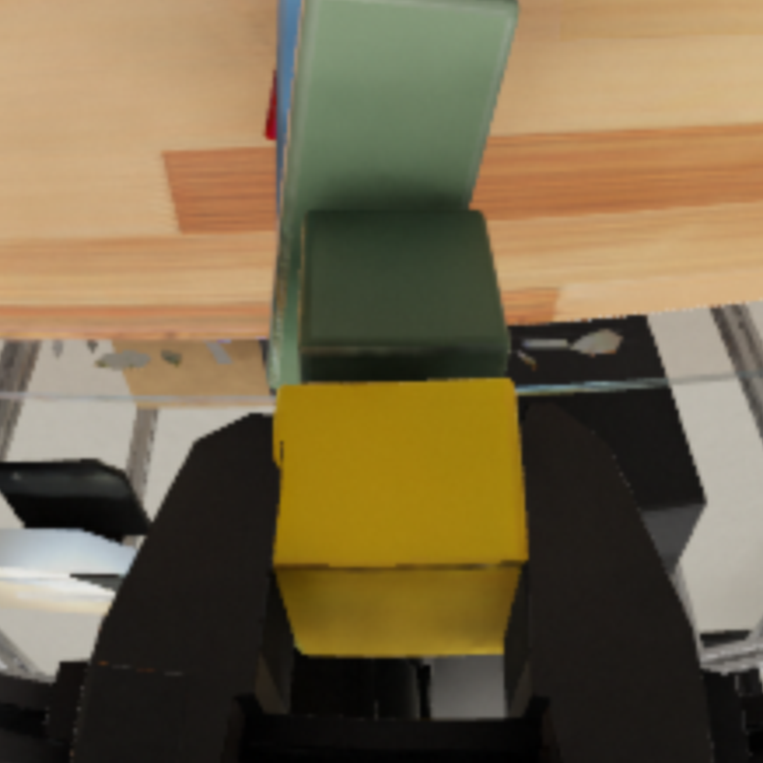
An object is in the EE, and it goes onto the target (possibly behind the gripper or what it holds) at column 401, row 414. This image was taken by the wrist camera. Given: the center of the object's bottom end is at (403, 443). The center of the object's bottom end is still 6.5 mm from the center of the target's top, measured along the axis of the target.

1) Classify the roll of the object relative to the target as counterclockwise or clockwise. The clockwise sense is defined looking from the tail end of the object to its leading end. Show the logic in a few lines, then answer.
Across its leading end, its midline runs from (295, 444) to (513, 439)
Matched to the target, that would run from (293, 438) to (512, 446)
So it's rolled about 6° counterclockwise
Answer: counterclockwise
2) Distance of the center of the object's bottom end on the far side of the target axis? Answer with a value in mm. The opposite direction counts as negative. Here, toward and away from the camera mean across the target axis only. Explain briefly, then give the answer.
Leading end at (403, 443), target at (401, 414)
Gap along the axis ≈ 6.5 mm
Pushed straight on, it lands at (401, 406)
Its miss has a component of 8.0 px to the near side
Scale that way ≈ 4.11 px/mm
Offset = 8.0 / 4.11 = 1.9 mm
Answer: -1.9
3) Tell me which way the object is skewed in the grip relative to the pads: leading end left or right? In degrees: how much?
0°
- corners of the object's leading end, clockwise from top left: (276, 380), (515, 373), (511, 493), (311, 497)
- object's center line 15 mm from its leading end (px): (401, 539)
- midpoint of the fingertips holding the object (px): (401, 459)
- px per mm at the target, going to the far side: 4.1
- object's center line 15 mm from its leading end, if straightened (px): (409, 538)
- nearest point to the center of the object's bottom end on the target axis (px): (404, 451)
